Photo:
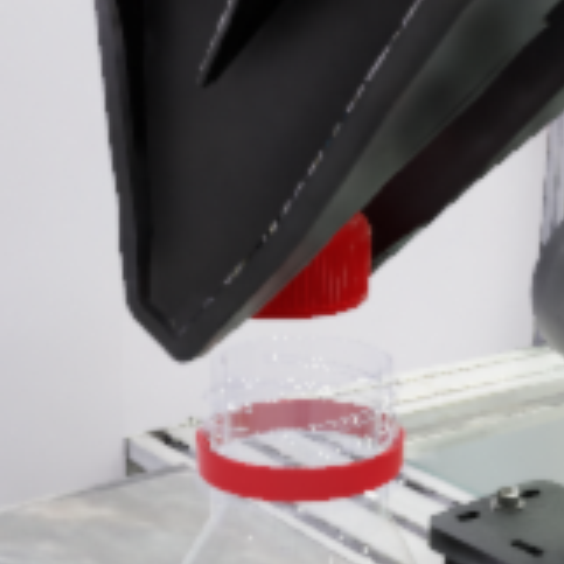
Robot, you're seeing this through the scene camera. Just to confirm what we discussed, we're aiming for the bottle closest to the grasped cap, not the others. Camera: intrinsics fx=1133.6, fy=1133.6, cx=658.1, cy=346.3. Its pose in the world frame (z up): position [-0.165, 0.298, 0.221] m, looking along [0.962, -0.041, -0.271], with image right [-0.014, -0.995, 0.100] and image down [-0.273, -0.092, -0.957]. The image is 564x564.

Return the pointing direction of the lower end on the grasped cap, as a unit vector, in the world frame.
[0.05, 0.05, -1.00]
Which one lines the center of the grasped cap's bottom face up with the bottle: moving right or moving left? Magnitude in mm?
Right, 5 mm
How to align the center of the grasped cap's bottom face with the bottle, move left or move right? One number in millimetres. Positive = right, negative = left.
5
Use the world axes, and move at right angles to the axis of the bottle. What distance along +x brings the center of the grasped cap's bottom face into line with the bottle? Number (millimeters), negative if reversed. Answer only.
-5
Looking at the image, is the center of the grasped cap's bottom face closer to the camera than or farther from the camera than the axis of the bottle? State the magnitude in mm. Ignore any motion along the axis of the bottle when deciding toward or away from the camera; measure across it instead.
Farther, 7 mm
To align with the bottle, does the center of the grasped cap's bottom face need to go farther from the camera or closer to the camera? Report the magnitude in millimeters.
Closer, 7 mm
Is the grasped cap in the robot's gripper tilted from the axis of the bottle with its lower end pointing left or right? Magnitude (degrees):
Left, 2 degrees
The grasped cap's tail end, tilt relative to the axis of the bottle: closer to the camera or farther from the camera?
Closer
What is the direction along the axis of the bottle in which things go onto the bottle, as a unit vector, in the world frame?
[0.00, 0.00, -1.00]
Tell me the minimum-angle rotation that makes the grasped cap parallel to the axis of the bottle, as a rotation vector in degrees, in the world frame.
[-3, 3, 0]
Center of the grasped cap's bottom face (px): (264, 287)
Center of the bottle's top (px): (304, 358)
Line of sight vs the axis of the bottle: 73 degrees
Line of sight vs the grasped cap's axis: 73 degrees
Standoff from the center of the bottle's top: 8 mm
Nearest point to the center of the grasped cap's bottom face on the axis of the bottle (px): (305, 300)
